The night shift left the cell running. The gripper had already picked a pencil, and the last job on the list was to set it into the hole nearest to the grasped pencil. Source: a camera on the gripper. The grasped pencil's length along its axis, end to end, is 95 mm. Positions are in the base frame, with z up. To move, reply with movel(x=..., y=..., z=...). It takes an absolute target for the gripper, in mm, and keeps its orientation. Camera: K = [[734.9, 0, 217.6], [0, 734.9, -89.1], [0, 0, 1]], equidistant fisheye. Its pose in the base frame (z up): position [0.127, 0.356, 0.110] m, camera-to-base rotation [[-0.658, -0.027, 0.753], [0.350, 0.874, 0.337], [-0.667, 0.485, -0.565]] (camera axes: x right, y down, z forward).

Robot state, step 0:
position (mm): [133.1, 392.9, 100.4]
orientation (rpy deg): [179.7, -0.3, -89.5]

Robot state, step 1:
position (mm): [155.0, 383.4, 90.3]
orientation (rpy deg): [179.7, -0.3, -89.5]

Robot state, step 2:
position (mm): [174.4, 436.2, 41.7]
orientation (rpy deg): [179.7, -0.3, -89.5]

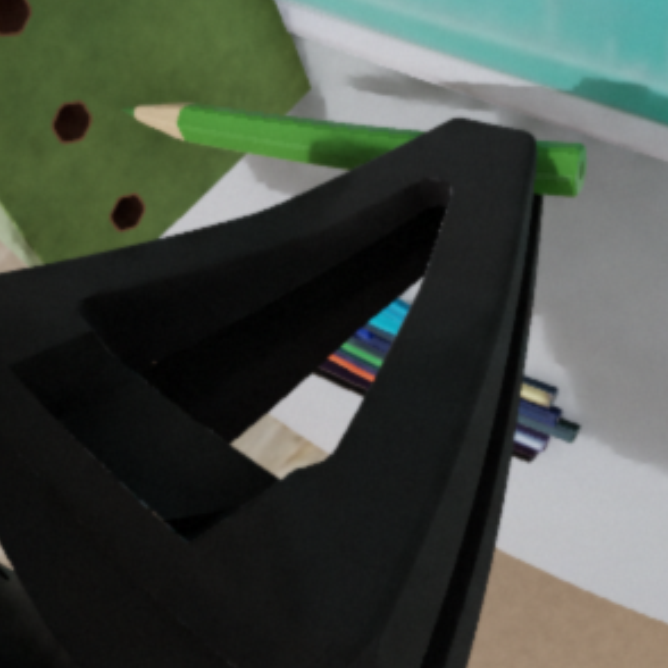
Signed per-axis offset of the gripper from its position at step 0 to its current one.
[41.3, 43.3, -58.7]
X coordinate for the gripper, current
174.4
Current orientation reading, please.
[179.7, -0.3, -89.5]
